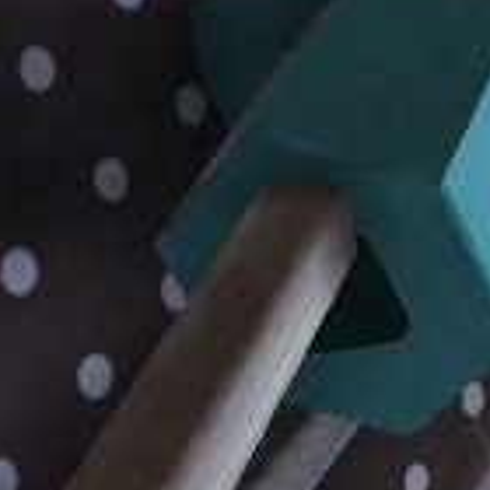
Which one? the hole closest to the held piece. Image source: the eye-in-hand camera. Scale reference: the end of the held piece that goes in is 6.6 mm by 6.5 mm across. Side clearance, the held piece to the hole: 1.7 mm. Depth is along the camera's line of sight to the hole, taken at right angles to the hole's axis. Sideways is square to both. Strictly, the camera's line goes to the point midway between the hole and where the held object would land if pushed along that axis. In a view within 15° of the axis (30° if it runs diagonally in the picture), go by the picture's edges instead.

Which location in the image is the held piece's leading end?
[309, 219]
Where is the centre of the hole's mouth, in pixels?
[329, 294]
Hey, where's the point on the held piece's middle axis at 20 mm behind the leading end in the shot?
[202, 396]
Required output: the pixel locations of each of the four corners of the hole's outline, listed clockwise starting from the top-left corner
[241, 251], [362, 226], [419, 338], [300, 357]
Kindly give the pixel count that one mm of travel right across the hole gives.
14.1
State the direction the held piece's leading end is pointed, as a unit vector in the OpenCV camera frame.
[0.33, -0.48, 0.81]
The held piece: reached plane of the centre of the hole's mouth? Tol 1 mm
yes
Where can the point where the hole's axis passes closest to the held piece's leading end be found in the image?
[328, 296]
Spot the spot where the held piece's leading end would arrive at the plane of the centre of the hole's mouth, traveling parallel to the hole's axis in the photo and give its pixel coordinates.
[311, 217]
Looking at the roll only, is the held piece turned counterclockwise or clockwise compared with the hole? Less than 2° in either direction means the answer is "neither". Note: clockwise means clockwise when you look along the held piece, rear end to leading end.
clockwise
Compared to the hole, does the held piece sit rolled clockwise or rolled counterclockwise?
clockwise
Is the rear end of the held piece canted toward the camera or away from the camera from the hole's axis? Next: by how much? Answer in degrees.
toward, 4.3°
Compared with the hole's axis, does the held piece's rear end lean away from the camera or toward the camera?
toward
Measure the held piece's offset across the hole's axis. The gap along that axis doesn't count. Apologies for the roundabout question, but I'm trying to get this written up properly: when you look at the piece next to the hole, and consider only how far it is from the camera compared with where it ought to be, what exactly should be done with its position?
Move it farther from the camera
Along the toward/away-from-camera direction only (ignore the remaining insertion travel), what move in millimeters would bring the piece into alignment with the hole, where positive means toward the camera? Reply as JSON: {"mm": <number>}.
{"mm": -6}
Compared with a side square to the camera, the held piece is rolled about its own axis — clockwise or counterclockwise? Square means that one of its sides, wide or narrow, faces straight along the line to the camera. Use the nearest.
counterclockwise
